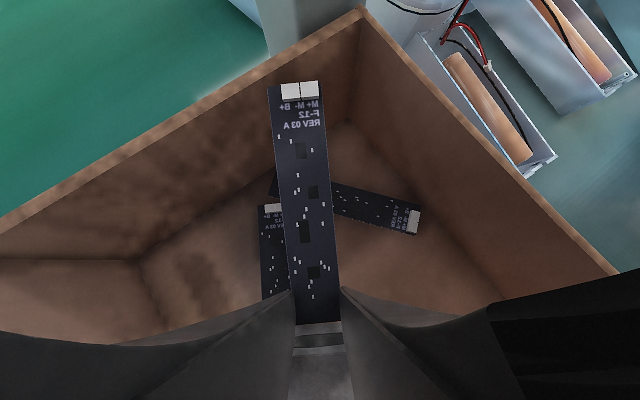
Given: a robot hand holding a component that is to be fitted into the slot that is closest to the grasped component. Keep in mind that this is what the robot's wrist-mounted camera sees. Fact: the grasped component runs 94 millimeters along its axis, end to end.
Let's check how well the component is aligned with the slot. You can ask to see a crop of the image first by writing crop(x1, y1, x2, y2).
crop(220, 90, 520, 390)
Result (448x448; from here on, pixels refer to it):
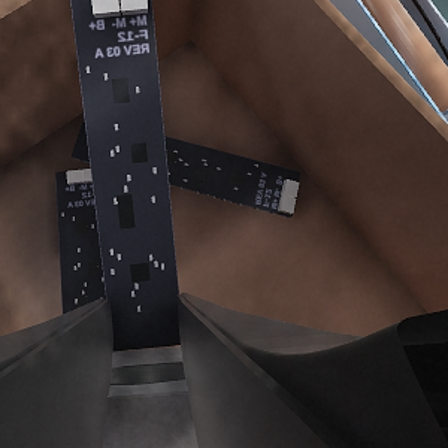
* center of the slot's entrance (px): [151, 373]
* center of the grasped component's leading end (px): [148, 347]
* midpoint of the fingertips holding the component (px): [142, 309]
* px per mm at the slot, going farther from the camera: 2.6
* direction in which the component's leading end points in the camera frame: [0.10, 0.99, 0.13]
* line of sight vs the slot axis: 56°
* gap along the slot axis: 1.7 mm
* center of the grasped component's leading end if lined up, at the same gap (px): [150, 366]
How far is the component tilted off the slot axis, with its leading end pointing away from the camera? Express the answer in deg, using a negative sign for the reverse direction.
3
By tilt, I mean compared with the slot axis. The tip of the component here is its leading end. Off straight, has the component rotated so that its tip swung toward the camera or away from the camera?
Away from the camera
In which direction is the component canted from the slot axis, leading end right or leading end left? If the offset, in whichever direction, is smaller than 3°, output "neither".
neither
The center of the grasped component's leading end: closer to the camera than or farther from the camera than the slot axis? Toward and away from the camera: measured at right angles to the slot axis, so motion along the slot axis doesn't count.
farther
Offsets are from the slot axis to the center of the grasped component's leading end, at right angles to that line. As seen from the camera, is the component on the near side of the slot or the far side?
far
